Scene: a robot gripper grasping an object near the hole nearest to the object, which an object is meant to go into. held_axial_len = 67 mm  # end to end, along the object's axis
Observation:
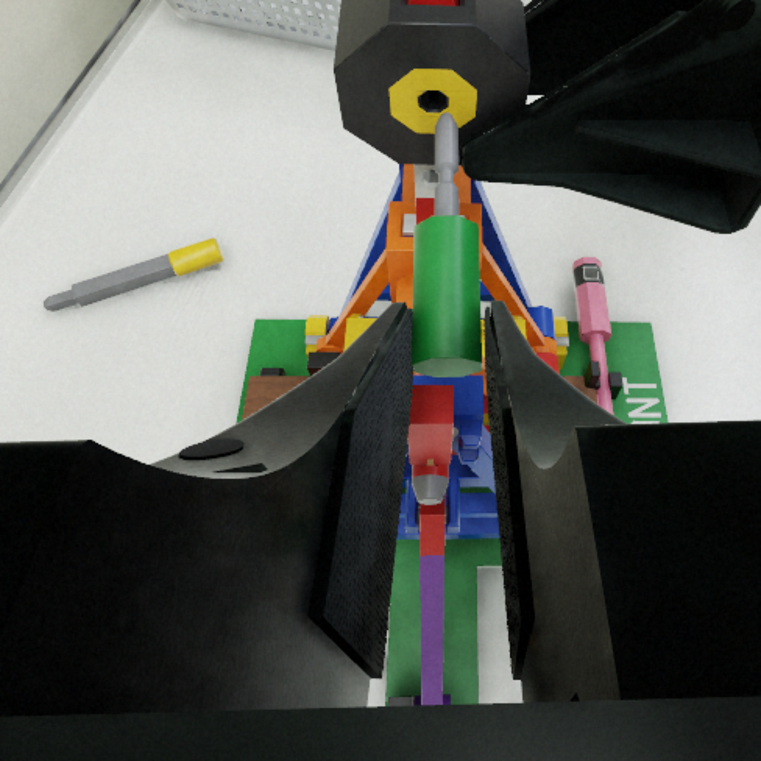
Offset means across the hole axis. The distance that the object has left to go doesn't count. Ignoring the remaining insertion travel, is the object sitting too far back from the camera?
Yes.
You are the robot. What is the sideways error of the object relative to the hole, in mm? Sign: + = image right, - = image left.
+3.3 mm
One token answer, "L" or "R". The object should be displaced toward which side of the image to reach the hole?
L
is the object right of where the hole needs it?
yes
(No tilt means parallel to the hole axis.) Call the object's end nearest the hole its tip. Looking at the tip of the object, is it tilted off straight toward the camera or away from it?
Toward
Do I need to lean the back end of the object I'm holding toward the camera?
Yes.
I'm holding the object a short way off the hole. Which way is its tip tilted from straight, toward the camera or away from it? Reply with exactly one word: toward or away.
toward
